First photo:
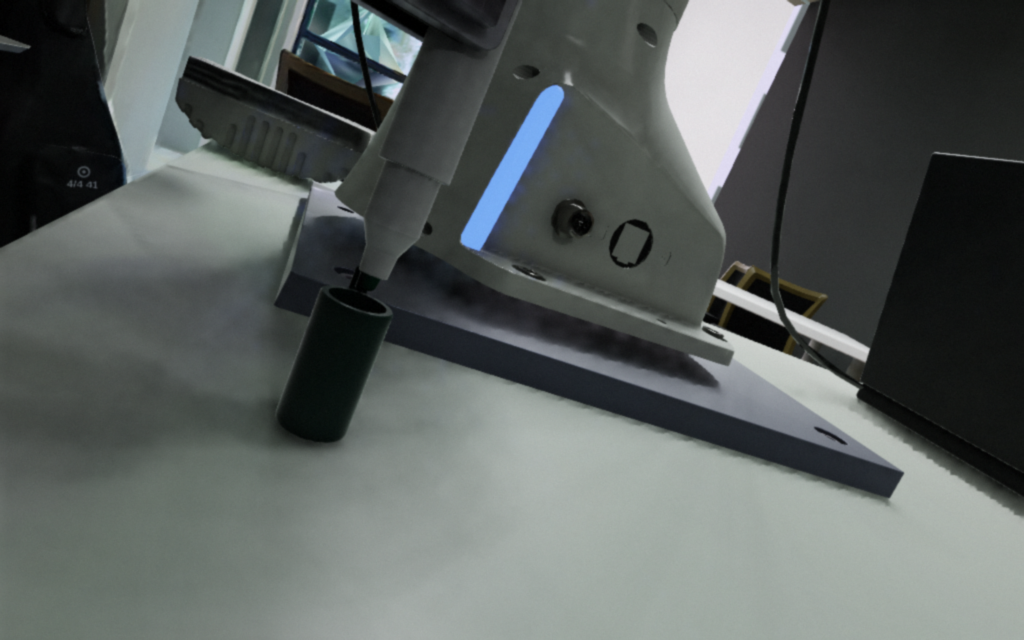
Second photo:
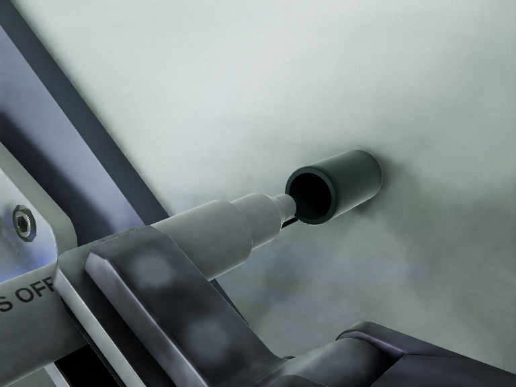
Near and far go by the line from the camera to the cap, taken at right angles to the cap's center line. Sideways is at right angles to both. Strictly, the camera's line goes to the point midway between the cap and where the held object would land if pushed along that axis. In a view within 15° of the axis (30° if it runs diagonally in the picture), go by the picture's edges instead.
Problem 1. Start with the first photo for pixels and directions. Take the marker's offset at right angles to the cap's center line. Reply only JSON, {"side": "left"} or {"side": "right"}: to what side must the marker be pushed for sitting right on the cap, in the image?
{"side": "left"}
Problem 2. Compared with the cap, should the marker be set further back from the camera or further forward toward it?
Further forward
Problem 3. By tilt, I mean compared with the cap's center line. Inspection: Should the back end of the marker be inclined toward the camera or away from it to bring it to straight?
The back end should be inclined 4° toward the camera.
